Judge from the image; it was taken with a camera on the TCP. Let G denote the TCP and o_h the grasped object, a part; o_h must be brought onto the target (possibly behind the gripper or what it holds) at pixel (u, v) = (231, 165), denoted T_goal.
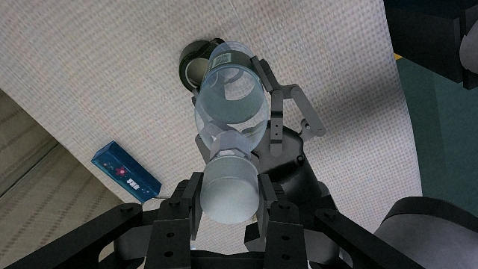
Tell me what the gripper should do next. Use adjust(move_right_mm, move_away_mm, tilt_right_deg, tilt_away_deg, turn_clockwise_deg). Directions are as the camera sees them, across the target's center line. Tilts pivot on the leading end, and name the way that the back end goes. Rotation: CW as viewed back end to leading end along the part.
adjust(0.1, -4.5, 1, 6, 0)
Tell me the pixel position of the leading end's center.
(230,178)
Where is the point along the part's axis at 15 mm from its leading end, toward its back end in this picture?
(230,194)
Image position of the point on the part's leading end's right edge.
(258,178)
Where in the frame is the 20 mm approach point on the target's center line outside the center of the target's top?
(230,187)
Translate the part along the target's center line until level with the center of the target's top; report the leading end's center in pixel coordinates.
(230,170)
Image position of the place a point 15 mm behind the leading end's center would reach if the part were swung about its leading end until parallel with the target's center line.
(230,196)
